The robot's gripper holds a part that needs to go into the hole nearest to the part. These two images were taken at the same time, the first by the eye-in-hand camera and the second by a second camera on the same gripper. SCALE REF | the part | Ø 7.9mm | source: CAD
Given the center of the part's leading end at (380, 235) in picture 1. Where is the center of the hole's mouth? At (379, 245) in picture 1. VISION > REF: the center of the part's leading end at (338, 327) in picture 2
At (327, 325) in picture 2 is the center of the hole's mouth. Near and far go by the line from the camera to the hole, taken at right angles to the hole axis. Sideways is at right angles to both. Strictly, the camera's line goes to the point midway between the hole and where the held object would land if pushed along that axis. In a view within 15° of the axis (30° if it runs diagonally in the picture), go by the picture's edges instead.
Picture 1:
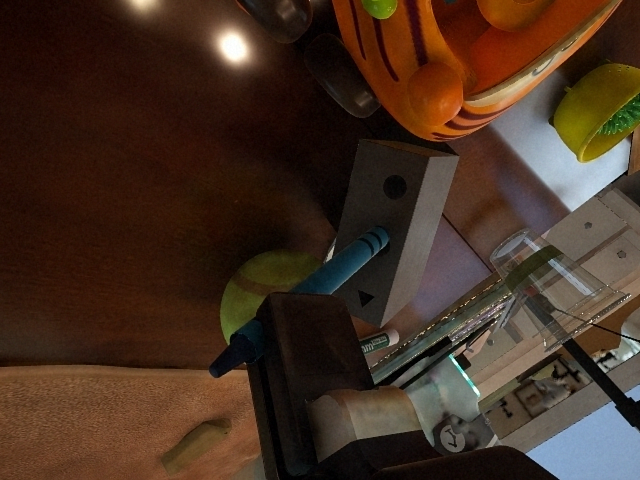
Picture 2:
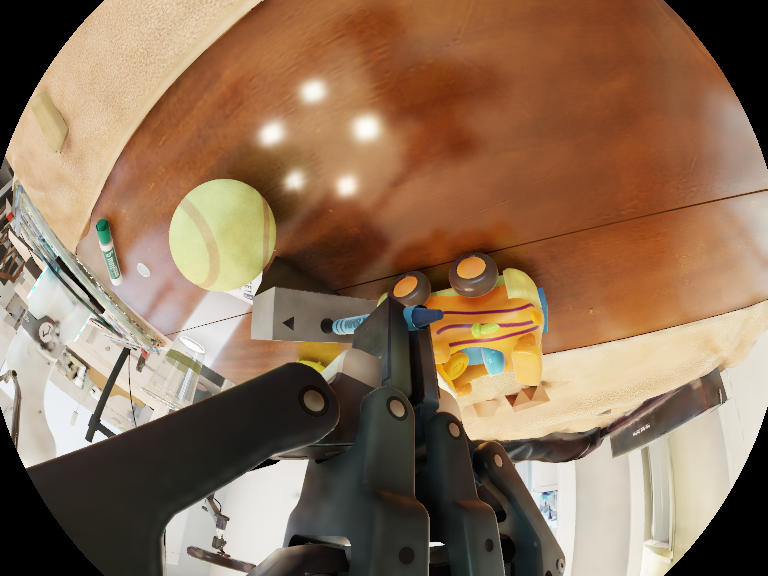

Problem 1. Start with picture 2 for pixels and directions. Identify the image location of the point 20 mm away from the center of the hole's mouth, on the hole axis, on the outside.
(347, 324)

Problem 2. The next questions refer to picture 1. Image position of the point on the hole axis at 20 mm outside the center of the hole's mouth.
(355, 256)

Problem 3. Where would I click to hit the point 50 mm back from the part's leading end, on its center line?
(301, 300)

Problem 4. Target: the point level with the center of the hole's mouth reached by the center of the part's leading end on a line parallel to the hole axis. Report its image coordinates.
(383, 233)

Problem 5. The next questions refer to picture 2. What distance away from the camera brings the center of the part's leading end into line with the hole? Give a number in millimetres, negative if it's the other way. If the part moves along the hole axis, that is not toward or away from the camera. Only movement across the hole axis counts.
-5

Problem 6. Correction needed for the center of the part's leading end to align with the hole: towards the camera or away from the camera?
Towards

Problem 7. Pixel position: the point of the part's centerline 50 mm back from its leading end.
(384, 321)

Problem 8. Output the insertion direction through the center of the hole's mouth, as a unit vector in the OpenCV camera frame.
[-0.65, 0.15, 0.74]

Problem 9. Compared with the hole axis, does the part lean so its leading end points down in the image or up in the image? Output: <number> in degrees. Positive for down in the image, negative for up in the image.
1

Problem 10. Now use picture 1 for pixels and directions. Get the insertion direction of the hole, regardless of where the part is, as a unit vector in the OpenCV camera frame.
[0.50, -0.17, 0.85]

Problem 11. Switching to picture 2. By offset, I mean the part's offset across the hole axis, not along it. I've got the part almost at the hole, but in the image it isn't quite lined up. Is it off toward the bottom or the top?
bottom

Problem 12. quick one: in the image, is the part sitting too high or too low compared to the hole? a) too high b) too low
b

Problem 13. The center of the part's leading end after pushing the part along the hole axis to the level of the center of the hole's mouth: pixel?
(334, 327)

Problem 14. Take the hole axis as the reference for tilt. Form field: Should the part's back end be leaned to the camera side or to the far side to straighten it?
The back end should be leaned 11° to the far side.

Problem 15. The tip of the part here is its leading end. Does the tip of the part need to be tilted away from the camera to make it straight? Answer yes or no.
no

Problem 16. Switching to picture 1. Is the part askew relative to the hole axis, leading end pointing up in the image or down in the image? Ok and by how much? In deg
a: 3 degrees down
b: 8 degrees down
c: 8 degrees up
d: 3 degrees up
c
